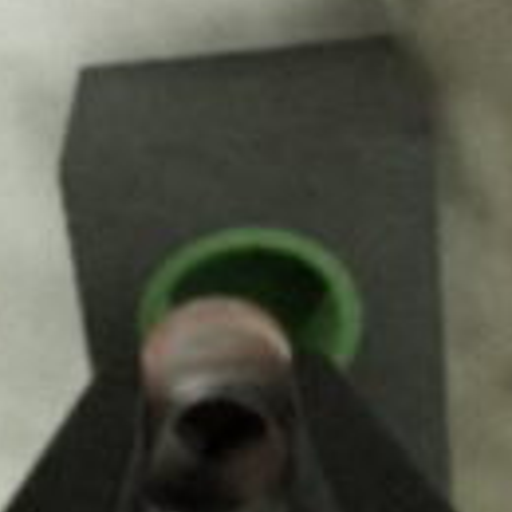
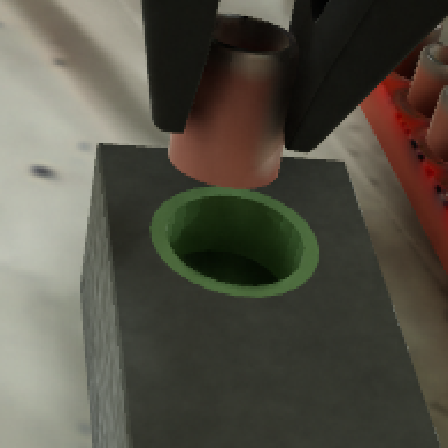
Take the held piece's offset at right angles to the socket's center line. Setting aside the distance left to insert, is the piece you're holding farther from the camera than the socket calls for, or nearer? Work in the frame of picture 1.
Nearer
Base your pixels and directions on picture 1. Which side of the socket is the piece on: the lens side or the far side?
the lens side
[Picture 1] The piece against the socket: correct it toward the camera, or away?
away
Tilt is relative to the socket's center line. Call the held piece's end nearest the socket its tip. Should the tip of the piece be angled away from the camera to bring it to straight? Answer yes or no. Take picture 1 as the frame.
no
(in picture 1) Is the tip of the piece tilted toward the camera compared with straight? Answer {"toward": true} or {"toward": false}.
{"toward": false}
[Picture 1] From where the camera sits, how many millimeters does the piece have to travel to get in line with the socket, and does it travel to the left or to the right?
3 mm, to the right
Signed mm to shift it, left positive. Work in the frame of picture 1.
-3 mm
